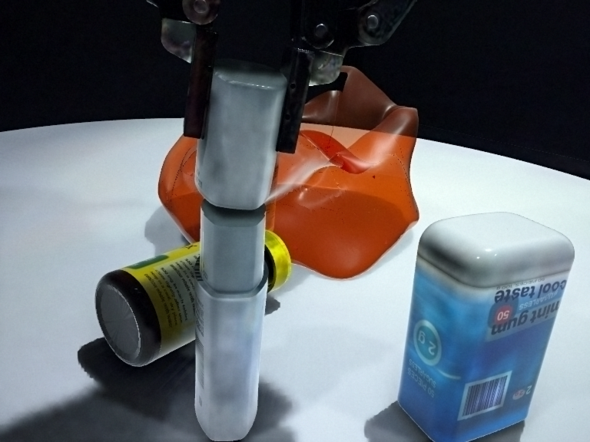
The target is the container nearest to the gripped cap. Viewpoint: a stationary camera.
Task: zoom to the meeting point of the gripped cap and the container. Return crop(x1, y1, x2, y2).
crop(100, 0, 340, 240)
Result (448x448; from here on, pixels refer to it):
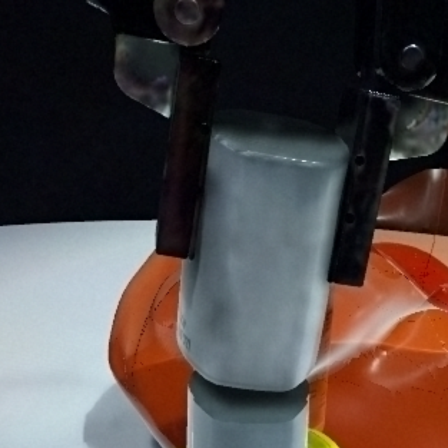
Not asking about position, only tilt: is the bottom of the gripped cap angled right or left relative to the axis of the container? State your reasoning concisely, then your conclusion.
Bottom at (247, 342)
30 mm back along its center line: (266, 209)
If it were straight, that would be at (252, 205)
The difference has a component of 13.3 px right
At about 4.89 px/mm, that's 13.3 / 4.89 = 2.7 mm
Its top leans asin(2.7 / 30) = 5° that way, so its bottom points left
Final answer: left
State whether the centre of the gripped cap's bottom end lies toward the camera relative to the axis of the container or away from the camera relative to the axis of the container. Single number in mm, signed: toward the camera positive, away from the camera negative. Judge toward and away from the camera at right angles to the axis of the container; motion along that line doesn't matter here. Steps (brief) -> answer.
Bottom at (247, 342), container at (249, 383)
Gap along the axis ≈ 5.4 mm
Pushed straight on, it lands at (246, 365)
Its miss has a component of 17.8 px away from the camera
Scale that way ≈ 1.66 px/mm
Offset = 17.8 / 1.66 = 10.7 mm
Final answer: -10.7
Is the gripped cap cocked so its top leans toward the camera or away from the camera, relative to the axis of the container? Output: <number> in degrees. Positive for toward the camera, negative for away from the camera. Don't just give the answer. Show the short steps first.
Bottom at (247, 342)
30 mm back along its center line: (266, 209)
If it were straight, that would be at (252, 205)
The difference has a component of 2.0 px toward the camera
At about 0.95 px/mm, that's 2.0 / 0.95 = 2.1 mm
Its top leans asin(2.1 / 30) = 4° that way, so its bottom points away from the camera
Final answer: 4
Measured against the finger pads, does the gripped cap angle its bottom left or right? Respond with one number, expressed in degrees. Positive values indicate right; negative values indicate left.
2
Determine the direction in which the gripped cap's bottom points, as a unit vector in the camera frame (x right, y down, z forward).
[-0.18, 0.88, 0.44]
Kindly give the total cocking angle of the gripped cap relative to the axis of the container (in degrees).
7
